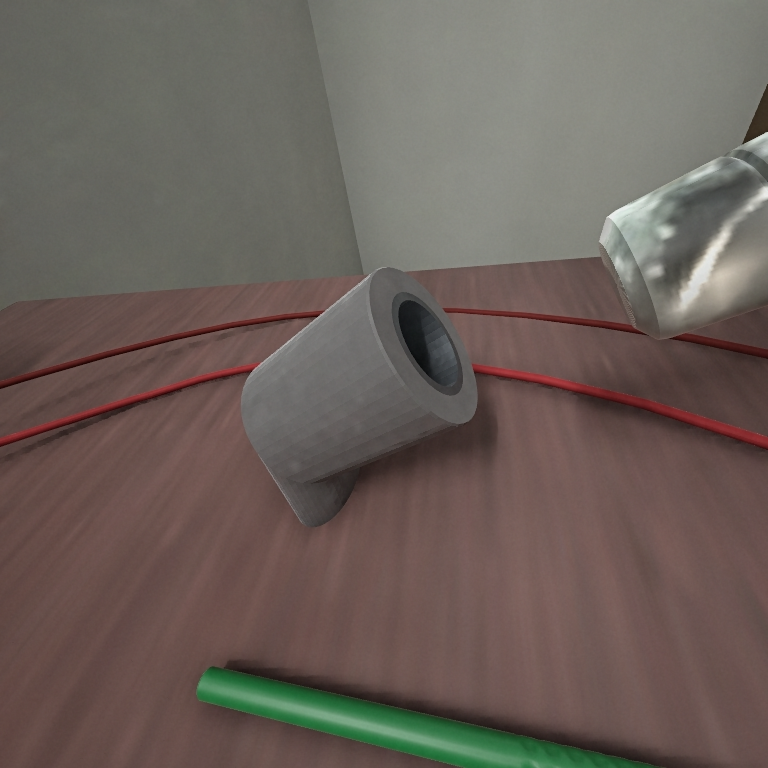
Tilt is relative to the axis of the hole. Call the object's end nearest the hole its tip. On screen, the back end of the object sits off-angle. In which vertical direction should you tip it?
Up
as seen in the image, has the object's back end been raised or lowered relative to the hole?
it's been lowered.
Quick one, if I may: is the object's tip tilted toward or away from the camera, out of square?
Toward
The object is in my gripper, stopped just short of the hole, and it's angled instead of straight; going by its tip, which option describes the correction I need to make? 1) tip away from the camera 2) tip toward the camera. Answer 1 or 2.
1
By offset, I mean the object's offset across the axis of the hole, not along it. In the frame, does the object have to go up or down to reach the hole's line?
It has to go up in the frame.
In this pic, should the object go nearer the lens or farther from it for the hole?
Farther
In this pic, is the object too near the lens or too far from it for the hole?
Too near
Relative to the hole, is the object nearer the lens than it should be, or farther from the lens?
Nearer
